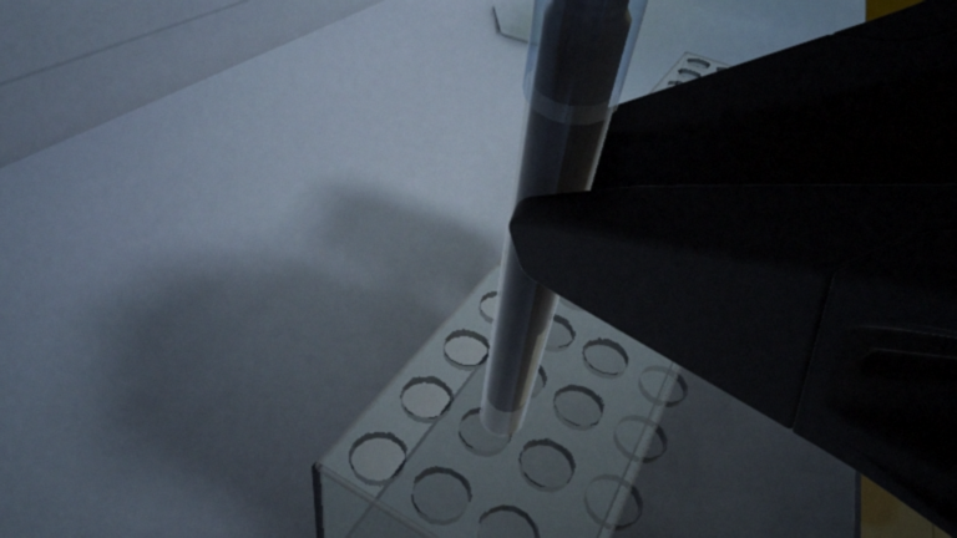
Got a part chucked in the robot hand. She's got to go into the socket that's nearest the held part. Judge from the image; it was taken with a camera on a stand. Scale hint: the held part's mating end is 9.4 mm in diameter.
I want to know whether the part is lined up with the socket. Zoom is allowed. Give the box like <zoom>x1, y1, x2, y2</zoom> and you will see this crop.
<zoom>350, 250, 630, 530</zoom>
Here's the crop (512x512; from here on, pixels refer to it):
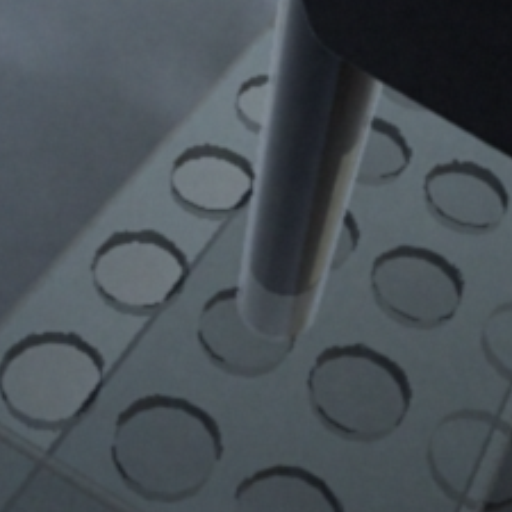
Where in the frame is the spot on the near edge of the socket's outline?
[236, 366]
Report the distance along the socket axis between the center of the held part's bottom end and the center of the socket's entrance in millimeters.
7.8 mm
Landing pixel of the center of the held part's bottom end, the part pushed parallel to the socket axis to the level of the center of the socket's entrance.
[268, 341]
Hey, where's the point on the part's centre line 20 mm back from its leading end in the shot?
[293, 226]
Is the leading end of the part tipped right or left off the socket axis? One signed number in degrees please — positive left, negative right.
-0.9
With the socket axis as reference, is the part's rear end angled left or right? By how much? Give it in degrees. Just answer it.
0.9° left
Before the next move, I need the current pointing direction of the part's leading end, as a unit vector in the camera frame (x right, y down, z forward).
[-0.05, 0.58, 0.81]
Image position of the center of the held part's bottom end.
[277, 303]
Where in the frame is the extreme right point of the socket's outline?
[293, 338]
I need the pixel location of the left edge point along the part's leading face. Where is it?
[237, 293]
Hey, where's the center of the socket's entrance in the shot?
[246, 326]
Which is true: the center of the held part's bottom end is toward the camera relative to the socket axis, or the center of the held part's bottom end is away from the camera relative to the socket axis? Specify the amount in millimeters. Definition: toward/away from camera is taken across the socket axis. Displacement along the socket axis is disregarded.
1.3 mm toward
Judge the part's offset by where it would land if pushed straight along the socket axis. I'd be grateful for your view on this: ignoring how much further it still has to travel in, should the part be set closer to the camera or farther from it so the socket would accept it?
farther
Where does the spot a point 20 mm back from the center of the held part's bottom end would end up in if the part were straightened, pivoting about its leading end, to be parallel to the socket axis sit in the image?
[304, 191]
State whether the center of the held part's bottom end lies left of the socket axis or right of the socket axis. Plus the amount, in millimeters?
3.0 mm right
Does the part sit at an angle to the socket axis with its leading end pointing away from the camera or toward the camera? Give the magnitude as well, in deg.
13.3° away
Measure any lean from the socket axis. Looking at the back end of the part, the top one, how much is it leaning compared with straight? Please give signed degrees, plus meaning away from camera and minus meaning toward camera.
-13.3°
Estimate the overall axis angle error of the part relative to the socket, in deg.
13.4
